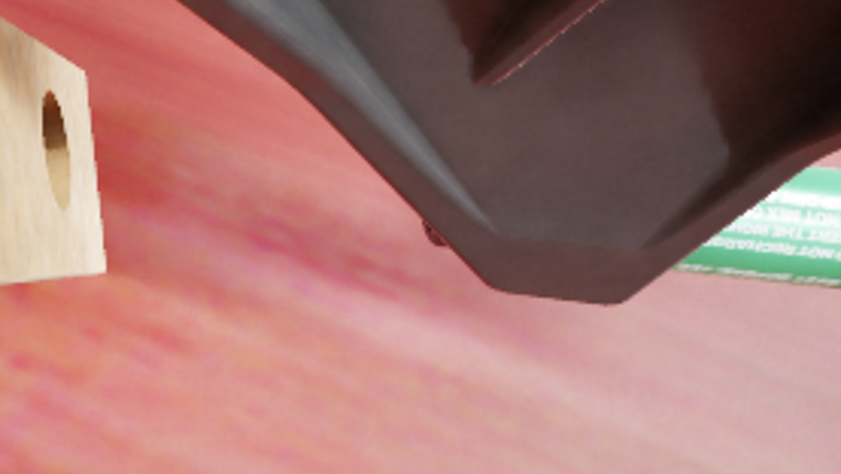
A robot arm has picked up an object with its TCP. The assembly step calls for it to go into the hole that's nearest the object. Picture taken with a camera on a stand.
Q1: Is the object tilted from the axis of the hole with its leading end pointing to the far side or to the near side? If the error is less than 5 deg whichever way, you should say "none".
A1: near side
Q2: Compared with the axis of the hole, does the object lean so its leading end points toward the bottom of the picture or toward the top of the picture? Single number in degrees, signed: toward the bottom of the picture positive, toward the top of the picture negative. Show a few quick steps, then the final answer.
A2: Leading end at [425, 184]
30 mm back along its center line: [766, 221]
If it were straight, that would be at [812, 140]
The difference has a component of 80.5 px toward the bottom of the picture
At about 12.13 px/mm, that's 80.5 / 12.13 = 6.6 mm
Its rear end leans asin(6.6 / 30) = 13° that way, so its leading end points toward the top of the picture
Answer: -13
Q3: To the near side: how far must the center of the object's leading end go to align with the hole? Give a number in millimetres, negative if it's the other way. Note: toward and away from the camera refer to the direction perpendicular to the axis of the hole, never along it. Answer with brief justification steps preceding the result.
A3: Leading end at [425, 184], hole at [57, 151]
Gap along the axis ≈ 31.2 mm
Pushed straight in, it lands at [62, 225]
Its miss has a component of 3.2 px to the near side
Scale that way ≈ 2.27 px/mm
Offset = 3.2 / 2.27 = 1.4 mm
Answer: -1.4
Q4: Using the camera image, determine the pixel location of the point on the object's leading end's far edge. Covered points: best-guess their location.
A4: [407, 181]
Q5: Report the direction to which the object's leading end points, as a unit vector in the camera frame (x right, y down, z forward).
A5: [-0.99, -0.10, -0.08]
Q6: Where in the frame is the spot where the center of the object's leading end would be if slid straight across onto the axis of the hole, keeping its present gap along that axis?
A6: [416, 106]
